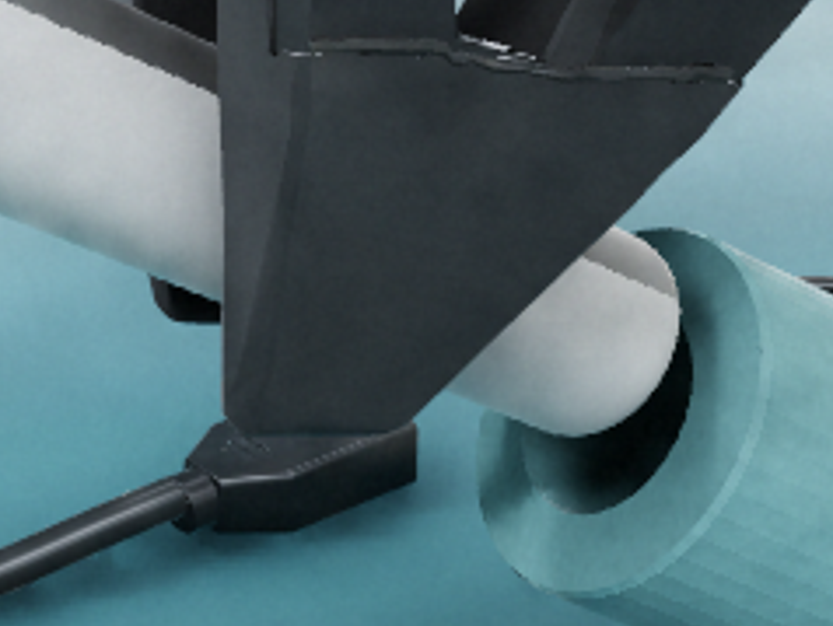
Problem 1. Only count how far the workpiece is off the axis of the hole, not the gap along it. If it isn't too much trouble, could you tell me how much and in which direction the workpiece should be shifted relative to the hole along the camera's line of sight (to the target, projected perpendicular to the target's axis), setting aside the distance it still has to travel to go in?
1.0 mm away from the camera
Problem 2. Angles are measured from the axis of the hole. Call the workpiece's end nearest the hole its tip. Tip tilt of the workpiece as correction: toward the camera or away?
As correction, the tip should be tilted 6° toward the camera.
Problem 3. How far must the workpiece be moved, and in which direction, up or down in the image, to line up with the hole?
4.4 mm down
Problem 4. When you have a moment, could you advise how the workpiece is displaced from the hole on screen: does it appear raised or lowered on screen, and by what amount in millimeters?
Raised, 4.4 mm
